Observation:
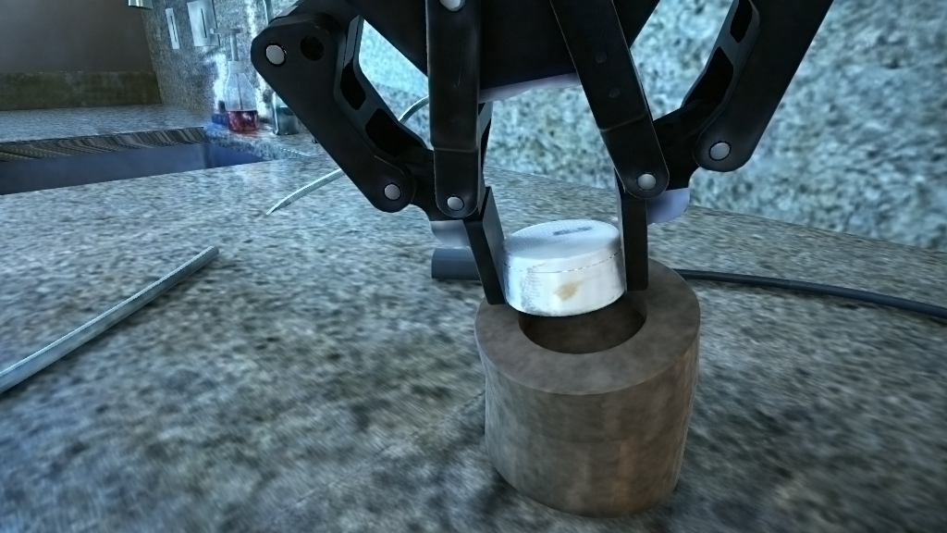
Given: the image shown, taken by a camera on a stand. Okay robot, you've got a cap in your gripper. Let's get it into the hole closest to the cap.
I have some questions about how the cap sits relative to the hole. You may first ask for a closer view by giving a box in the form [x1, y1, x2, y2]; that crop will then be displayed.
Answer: [430, 200, 670, 440]
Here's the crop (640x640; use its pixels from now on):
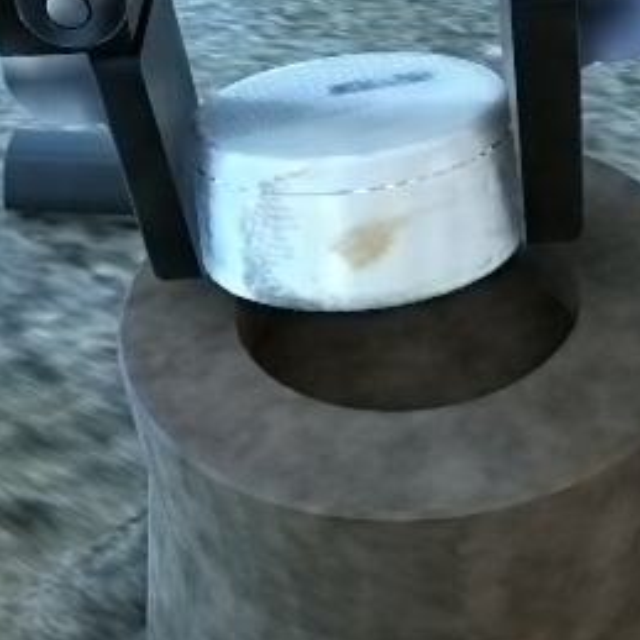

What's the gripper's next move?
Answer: Tilt the cap's rear end 13° closer to the camera, pivoting on its leading end. Shift the cap 5 mm right and 6 mm closer to the camera. Then push it straight in.

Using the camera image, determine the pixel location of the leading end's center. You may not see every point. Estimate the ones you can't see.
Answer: (359, 238)

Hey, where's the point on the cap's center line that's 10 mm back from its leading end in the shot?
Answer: (351, 166)

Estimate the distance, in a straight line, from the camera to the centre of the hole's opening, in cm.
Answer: 18.3 cm

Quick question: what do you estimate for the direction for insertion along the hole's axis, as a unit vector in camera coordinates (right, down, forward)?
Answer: [0.21, 0.81, 0.54]

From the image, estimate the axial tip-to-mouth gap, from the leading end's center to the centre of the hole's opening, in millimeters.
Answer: 5

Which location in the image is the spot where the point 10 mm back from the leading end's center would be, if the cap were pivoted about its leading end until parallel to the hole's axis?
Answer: (350, 175)

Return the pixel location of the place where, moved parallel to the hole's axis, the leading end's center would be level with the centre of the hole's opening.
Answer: (363, 267)
